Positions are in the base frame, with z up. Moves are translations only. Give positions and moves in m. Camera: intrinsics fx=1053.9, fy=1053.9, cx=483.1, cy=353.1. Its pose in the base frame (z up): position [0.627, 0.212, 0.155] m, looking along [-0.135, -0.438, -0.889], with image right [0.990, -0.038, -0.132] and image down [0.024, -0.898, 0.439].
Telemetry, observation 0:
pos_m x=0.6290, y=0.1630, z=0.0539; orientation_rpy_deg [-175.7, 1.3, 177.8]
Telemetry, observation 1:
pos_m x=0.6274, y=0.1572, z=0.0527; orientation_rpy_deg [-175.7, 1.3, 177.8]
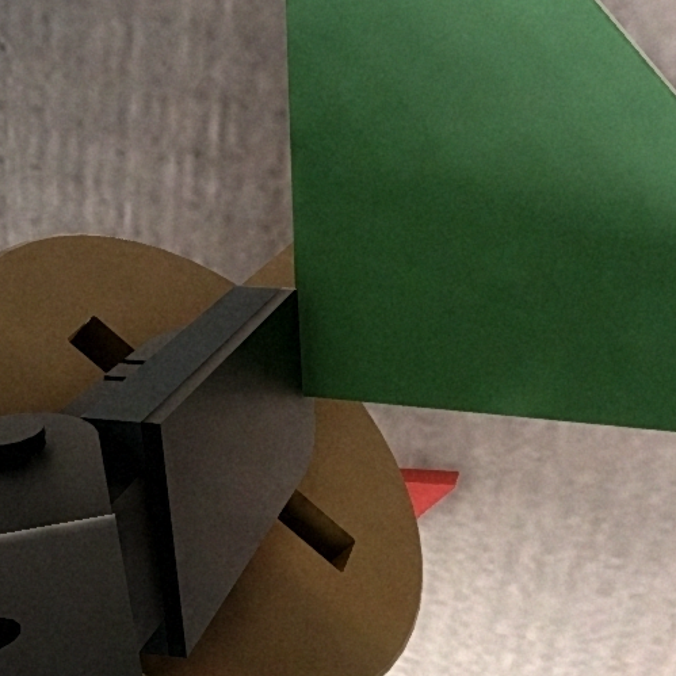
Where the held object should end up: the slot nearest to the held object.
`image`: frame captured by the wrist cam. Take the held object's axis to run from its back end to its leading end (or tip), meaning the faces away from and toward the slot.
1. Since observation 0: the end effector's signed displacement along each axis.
x=-0.0016, y=-0.0058, z=-0.0012
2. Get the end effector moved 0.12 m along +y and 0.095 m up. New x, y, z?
x=0.6274, y=0.2772, z=0.1477
